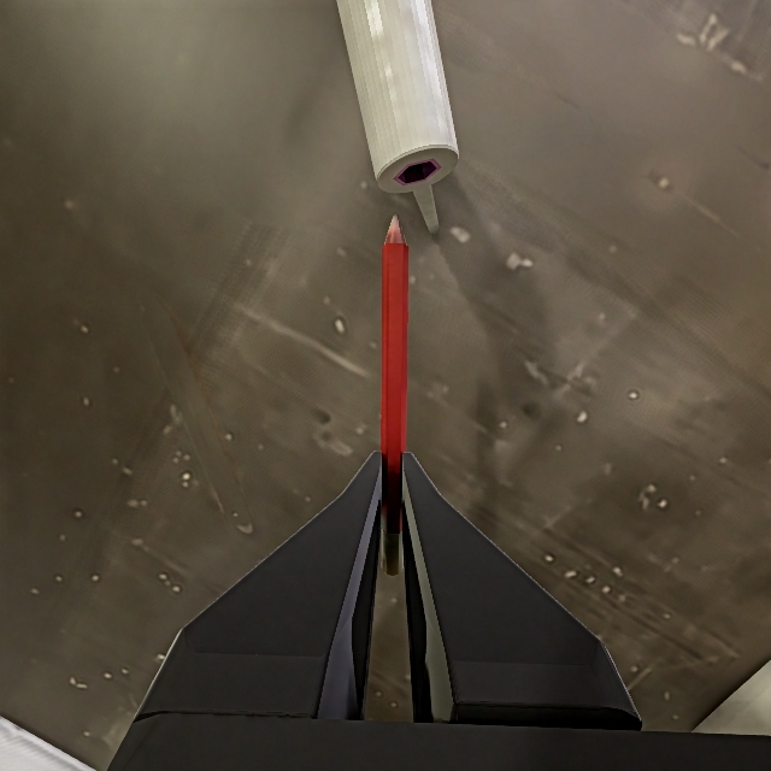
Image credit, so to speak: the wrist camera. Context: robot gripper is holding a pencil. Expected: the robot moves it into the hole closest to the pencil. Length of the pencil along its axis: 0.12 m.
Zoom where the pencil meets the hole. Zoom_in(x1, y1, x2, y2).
zoom_in(280, 150, 510, 380)
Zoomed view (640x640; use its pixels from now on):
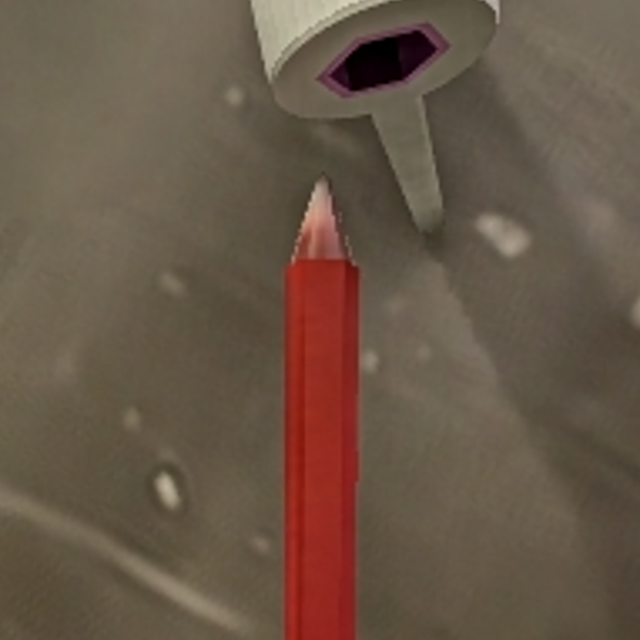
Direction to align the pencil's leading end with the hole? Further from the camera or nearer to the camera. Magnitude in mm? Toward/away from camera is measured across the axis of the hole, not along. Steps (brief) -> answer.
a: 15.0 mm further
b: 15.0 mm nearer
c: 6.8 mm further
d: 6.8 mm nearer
Leading end at (323, 172), hole at (383, 62)
Gap along the axis ≈ 2.6 mm
Pushed straight in, it lands at (318, 147)
Its miss has a component of 61.2 px further from the camera
Scale that way ≈ 4.08 px/mm
Offset = 61.2 / 4.08 = 15.0 mm
Answer: b
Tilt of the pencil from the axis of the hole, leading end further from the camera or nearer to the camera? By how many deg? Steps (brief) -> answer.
If it were straight, the pencil would be seen about 72° from end-on
It's seen about 70° from end-on
Its rear end leans 72 - 70 = 2° nearer to the camera, so its leading end points further from the camera
Answer: 2° further
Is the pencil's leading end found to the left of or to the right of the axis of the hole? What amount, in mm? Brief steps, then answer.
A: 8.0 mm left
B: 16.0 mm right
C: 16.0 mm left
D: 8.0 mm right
Leading end at (323, 172), hole at (383, 62)
Gap along the axis ≈ 2.6 mm
Pushed straight in, it lands at (318, 147)
Its miss has a component of 81.0 px to the left
Scale that way ≈ 10.09 px/mm
Offset = 81.0 / 10.09 = 8.0 mm
Answer: A
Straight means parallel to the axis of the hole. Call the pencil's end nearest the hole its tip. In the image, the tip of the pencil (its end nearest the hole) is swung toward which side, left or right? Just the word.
right
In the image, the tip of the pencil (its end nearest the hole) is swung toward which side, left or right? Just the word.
right
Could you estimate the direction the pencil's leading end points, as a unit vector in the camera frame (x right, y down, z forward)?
[0.01, -0.99, -0.13]
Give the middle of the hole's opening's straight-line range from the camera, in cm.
10.0 cm
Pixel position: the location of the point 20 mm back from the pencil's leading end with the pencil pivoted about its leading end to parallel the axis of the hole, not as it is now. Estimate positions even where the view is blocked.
(362, 356)
